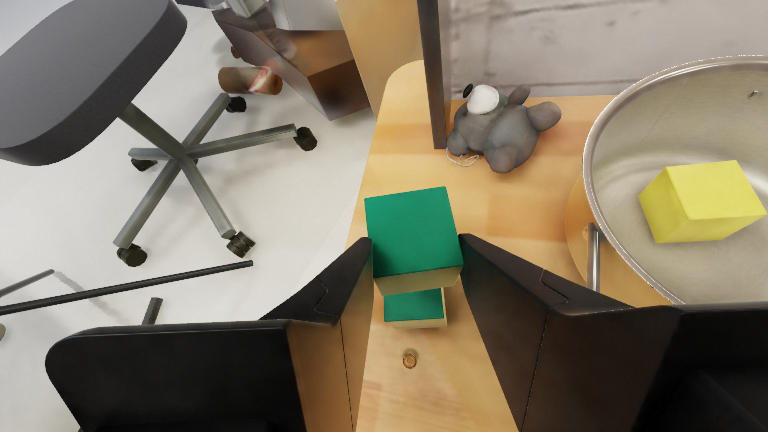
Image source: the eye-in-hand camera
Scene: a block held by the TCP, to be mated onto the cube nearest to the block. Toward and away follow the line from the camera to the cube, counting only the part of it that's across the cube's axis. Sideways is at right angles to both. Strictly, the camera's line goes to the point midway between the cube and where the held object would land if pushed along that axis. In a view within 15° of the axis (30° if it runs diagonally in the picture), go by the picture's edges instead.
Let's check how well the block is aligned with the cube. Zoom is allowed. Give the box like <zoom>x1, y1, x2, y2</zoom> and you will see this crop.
<zoom>350, 190, 530, 370</zoom>
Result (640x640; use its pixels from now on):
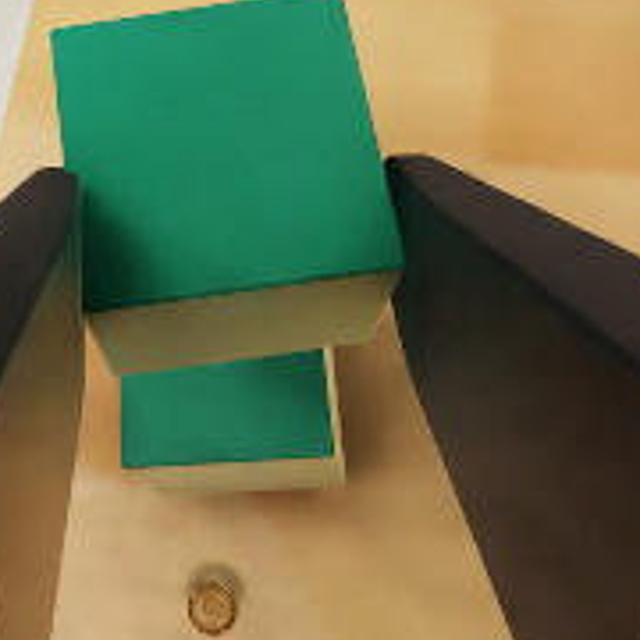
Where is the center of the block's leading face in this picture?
(220, 236)
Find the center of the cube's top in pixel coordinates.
(218, 354)
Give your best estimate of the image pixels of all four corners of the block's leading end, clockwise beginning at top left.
(84, 140), (321, 105), (372, 342), (111, 378)
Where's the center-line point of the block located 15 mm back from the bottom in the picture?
(219, 191)
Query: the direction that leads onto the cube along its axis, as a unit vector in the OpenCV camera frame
[0.23, 0.44, 0.87]
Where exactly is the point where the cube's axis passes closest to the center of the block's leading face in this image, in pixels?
(175, 285)
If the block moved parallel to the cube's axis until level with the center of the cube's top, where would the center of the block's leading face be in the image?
(255, 313)
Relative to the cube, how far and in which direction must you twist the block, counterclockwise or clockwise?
Twist it 6° clockwise.
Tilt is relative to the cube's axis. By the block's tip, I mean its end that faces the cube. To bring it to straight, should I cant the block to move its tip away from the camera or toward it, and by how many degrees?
Tip toward the camera, 5°
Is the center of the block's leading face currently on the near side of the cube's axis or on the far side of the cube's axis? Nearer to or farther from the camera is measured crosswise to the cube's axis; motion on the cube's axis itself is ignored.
far side
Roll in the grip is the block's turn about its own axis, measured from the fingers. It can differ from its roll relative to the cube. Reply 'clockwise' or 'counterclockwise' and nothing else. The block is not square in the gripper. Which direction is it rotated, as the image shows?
counterclockwise
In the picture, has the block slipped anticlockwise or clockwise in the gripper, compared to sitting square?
anticlockwise
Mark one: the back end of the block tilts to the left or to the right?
right
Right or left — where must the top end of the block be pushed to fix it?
It must be pushed to the left.
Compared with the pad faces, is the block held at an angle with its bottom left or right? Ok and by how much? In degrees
5° right
